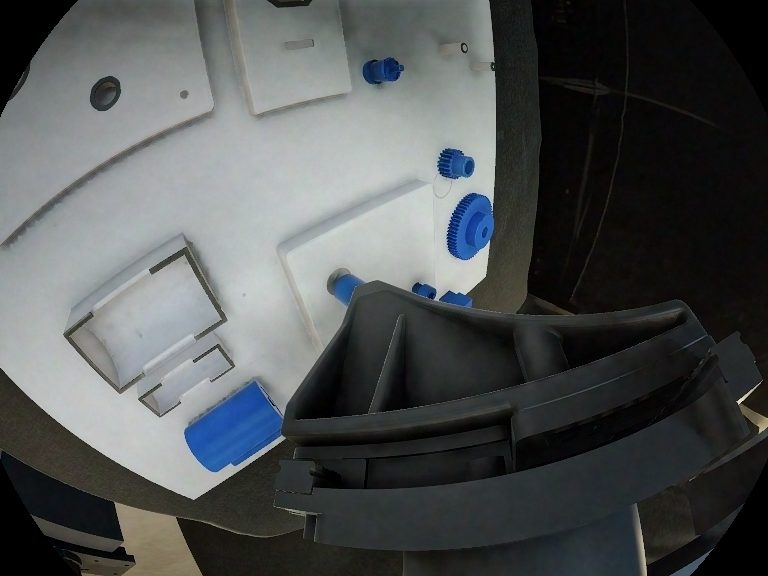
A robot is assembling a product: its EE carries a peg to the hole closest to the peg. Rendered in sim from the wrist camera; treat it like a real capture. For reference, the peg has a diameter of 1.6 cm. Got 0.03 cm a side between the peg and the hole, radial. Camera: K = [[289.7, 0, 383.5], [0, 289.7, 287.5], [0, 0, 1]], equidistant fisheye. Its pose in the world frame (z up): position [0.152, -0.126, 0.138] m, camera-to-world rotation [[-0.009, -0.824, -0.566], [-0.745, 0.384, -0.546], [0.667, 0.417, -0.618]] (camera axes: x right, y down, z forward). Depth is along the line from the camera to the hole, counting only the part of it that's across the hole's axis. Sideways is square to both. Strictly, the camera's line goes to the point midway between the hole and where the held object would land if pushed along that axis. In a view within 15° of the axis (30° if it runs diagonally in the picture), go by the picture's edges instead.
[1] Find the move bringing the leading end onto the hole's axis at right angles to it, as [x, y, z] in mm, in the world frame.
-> [-2.3, -2.5, 0.0]
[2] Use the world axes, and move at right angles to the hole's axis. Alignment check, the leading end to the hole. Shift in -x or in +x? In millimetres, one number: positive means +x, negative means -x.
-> -2.3
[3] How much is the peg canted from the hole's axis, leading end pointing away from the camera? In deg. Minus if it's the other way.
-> +11
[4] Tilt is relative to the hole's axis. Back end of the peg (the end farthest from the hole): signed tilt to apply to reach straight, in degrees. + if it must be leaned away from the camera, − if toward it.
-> 11°
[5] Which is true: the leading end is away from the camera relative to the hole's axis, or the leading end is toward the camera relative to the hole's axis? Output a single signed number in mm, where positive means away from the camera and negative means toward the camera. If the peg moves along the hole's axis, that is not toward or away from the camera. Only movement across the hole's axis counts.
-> -3.3
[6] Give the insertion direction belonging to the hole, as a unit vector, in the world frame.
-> [0.00, 0.00, -1.00]
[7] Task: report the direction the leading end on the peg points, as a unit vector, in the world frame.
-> [-0.15, -0.11, -0.98]
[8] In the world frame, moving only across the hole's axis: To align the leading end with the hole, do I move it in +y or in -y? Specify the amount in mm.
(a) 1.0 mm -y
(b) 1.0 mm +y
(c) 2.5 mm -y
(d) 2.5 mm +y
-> c
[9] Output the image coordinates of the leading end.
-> (346, 288)
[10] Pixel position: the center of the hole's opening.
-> (339, 281)
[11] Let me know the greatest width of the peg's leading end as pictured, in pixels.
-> 30 px
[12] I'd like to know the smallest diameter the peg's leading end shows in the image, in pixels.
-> 25 px
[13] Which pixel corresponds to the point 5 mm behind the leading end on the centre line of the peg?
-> (351, 291)
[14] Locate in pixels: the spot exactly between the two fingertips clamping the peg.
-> (375, 296)
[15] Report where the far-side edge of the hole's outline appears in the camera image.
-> (348, 288)
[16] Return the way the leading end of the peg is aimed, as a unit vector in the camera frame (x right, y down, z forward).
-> [-0.57, -0.33, 0.75]
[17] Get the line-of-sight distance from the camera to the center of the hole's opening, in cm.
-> 16.2 cm
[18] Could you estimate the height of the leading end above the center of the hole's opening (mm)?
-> 10.6 mm
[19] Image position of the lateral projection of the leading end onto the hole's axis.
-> (350, 289)
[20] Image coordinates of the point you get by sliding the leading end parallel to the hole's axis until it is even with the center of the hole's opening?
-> (335, 280)
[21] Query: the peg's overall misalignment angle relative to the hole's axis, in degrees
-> 11°
